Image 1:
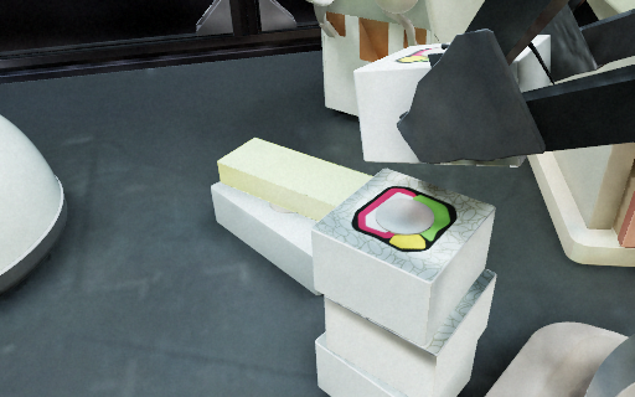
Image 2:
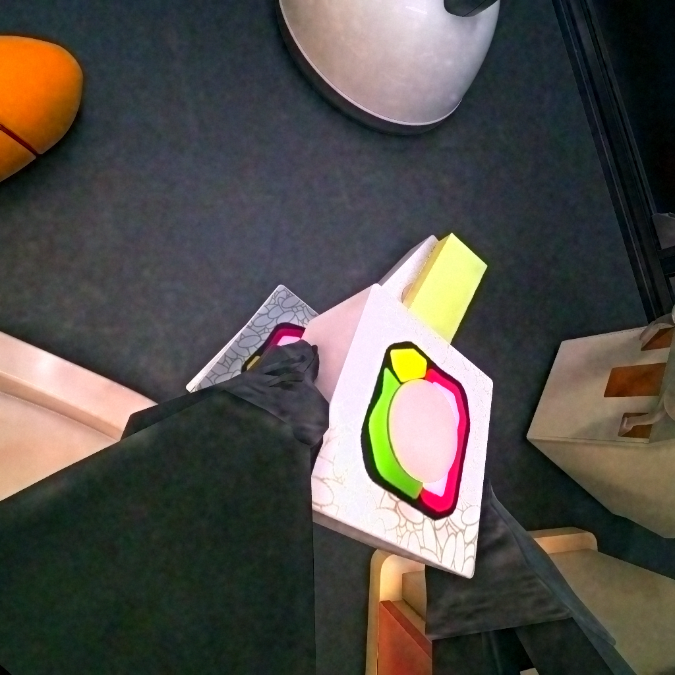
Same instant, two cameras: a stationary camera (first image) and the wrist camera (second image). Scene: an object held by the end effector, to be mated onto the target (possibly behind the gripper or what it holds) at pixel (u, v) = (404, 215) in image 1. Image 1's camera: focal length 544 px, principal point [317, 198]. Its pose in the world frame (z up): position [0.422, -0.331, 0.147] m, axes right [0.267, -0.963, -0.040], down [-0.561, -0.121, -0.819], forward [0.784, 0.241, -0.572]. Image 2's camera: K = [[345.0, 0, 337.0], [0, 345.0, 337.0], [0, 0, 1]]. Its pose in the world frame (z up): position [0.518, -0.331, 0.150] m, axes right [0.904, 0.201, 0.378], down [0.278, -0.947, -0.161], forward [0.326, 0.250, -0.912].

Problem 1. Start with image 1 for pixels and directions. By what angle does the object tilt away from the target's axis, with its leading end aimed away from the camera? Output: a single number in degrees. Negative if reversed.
-12.2
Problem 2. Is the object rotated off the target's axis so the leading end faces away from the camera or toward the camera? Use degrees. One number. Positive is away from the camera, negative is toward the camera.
-12.2
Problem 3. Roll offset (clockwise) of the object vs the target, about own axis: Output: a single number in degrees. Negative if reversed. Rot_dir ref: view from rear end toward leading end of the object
-8.2
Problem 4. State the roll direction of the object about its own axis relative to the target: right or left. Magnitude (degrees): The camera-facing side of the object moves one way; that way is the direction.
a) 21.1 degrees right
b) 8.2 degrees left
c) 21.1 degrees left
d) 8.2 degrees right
d
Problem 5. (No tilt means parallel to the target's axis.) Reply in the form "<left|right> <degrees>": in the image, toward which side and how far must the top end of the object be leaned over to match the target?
right 9.0
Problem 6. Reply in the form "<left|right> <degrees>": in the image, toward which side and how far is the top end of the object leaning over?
left 9.0
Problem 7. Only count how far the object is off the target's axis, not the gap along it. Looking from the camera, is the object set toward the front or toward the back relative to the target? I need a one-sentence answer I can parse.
It is set toward the back.
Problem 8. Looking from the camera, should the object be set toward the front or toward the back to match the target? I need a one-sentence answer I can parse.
It should be set toward the front.
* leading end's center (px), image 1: [459, 143]
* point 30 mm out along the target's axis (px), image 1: [411, 115]
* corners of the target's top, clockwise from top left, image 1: [308, 226], [384, 165], [498, 204], [431, 282]
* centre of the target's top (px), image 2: [296, 374]
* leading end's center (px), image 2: [342, 430]
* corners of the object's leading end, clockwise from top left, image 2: [308, 319], [414, 394], [378, 549], [231, 487]
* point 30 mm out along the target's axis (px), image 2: [337, 364]
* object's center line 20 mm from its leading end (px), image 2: [408, 425]
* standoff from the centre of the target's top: 19.0 mm
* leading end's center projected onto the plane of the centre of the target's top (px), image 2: [315, 424]
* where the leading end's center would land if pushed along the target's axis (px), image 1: [452, 203]
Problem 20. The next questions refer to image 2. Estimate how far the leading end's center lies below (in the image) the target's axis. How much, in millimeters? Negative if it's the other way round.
13.5
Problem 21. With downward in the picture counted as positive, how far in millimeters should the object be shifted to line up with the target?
-13.5 mm
